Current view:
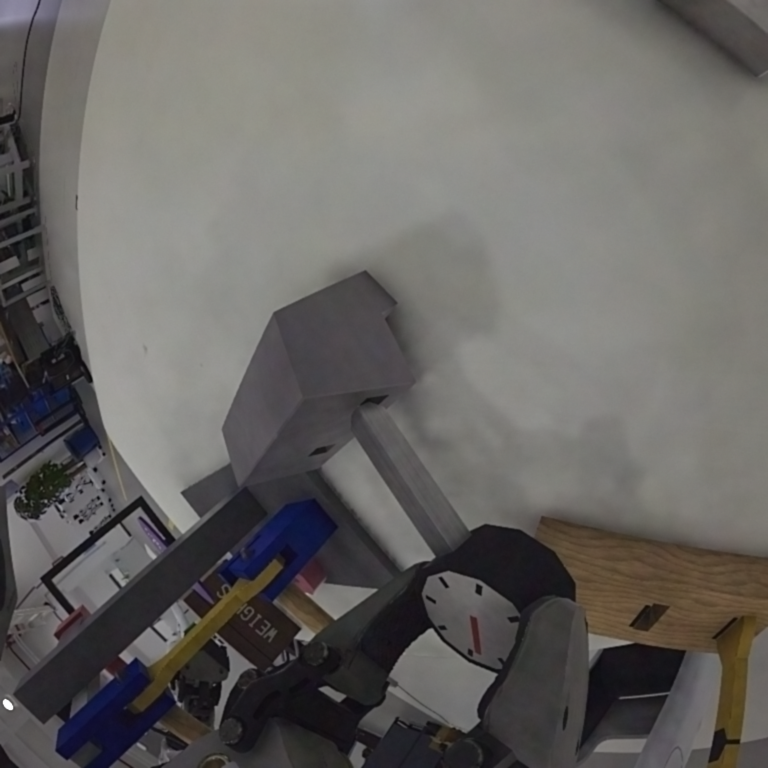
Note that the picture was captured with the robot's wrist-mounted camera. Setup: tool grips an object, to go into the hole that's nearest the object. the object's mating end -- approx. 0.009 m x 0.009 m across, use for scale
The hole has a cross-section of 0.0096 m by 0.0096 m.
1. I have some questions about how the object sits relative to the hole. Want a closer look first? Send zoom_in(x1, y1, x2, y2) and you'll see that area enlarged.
zoom_in(300, 360, 440, 500)
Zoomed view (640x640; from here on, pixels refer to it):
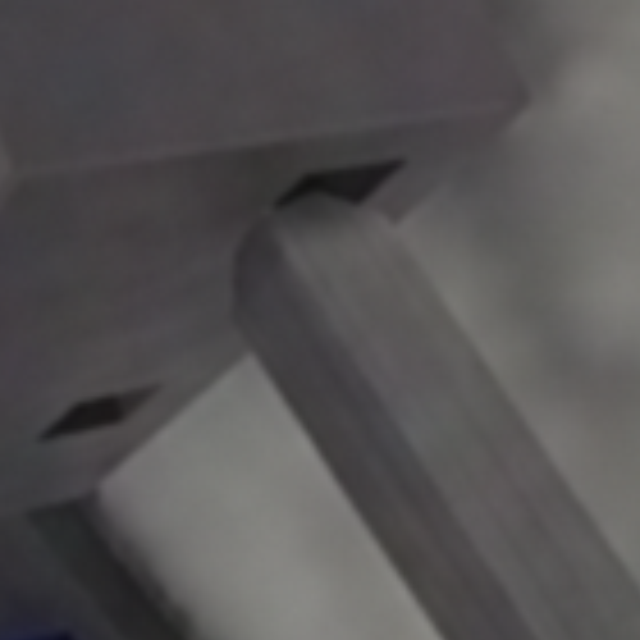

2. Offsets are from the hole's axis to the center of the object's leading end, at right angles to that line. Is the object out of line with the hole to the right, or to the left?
left

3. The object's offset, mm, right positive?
-3.8 mm

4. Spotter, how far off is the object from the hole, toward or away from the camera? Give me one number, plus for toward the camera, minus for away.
+9.5 mm

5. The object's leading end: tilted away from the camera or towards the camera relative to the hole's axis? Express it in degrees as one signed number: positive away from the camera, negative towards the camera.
-2

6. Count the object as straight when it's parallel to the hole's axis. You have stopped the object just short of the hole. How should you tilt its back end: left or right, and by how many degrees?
Left, 10°

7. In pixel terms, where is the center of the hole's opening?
(325, 198)

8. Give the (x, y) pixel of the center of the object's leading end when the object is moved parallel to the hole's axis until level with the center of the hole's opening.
(259, 180)
